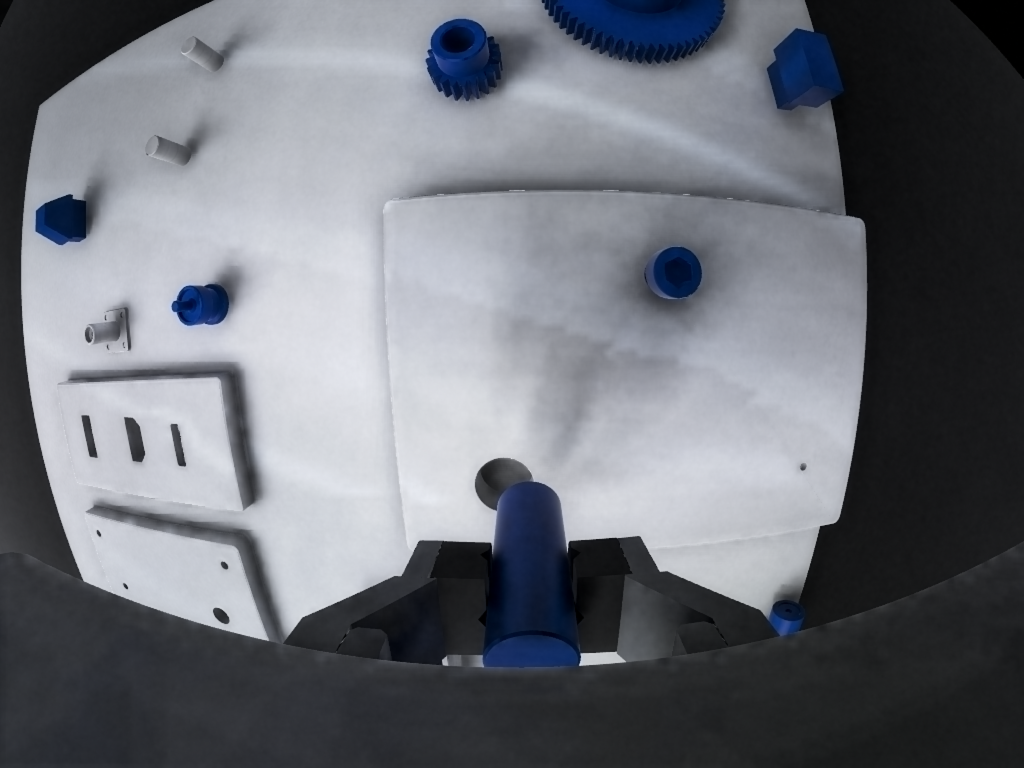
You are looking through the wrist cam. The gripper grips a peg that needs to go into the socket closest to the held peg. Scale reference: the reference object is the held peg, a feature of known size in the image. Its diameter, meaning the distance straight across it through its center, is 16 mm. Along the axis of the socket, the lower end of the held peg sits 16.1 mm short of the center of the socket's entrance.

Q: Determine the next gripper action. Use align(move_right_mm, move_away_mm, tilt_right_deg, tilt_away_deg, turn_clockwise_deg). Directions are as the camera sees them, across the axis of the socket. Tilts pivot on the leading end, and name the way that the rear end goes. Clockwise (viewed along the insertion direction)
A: align(-6.9, 1.2, -1, -6, 0)
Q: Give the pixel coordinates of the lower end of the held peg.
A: (529, 507)
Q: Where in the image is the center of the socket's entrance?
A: (504, 485)
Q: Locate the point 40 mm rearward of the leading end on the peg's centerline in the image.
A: (531, 625)
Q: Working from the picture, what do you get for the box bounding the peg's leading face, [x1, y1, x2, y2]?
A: [497, 480, 560, 533]
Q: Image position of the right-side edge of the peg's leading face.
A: (561, 509)
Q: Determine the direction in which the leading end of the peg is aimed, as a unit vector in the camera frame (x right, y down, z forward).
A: [0.02, -0.29, 0.96]
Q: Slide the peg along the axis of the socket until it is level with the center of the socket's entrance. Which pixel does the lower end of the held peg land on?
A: (529, 483)
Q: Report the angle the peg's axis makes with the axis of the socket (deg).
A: 6°
